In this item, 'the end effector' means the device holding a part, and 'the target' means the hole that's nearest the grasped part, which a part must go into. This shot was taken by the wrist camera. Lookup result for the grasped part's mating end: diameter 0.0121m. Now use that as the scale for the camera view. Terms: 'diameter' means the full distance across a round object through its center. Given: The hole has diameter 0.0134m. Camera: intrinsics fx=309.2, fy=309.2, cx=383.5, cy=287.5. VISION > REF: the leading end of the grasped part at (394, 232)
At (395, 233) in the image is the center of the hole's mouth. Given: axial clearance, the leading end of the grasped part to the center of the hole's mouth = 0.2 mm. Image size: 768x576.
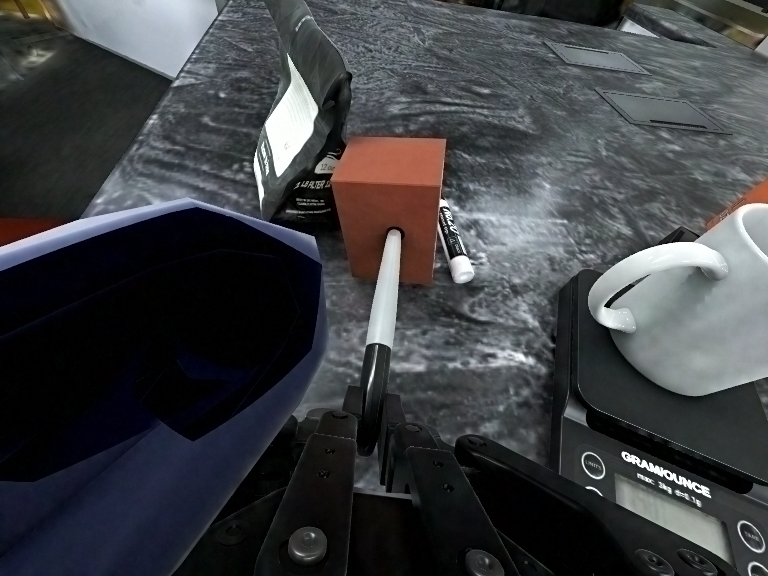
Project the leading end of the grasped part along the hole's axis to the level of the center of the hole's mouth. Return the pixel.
(394, 232)
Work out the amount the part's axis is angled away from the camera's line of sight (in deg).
43
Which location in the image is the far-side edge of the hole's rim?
(393, 240)
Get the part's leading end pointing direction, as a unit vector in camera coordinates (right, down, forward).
[0.12, -0.79, 0.60]
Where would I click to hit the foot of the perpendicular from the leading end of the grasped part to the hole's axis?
(395, 234)
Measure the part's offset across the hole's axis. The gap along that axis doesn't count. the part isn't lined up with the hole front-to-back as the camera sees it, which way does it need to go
back, away from the camera
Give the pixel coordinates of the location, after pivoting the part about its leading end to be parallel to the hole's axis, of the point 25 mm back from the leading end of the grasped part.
(388, 258)
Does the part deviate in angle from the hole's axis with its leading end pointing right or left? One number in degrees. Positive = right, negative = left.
-4
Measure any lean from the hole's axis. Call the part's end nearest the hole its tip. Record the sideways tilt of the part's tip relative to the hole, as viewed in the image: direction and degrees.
Left, 4°
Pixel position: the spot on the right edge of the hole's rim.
(404, 236)
